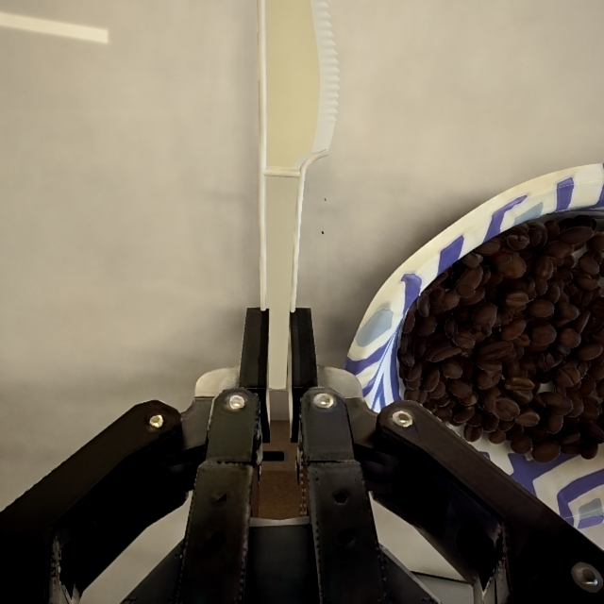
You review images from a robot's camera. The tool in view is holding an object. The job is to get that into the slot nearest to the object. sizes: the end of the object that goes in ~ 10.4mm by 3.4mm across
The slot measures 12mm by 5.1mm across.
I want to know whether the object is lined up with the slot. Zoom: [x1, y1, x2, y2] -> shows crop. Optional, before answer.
[140, 290, 380, 530]
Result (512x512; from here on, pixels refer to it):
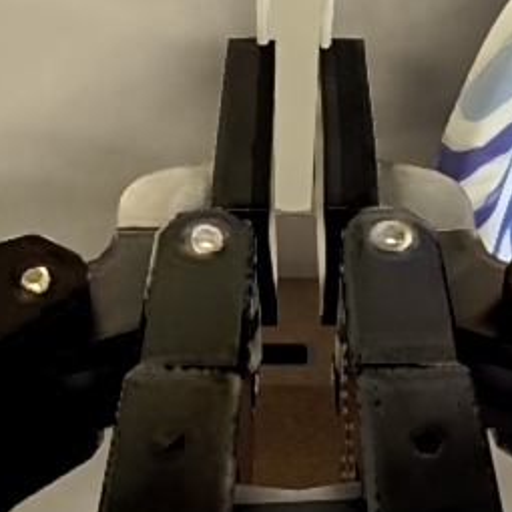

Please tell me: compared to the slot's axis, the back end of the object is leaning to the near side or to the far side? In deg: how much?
near side, 8 degrees

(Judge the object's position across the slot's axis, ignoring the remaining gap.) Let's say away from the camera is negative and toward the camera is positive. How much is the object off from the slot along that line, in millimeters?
+3.8 mm

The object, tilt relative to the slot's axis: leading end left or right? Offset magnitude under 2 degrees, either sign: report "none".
none

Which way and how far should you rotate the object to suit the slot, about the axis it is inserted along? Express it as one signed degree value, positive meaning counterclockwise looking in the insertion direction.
+6°

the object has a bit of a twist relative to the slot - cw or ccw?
cw

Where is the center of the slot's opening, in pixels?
(274, 354)

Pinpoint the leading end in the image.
(290, 214)

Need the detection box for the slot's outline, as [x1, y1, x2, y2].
[240, 343, 308, 364]

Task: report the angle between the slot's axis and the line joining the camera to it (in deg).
45 degrees

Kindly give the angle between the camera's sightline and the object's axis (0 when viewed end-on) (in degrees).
43 degrees

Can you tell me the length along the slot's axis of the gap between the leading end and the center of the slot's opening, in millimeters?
35.0 mm

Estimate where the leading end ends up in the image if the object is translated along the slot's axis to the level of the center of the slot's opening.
(282, 369)
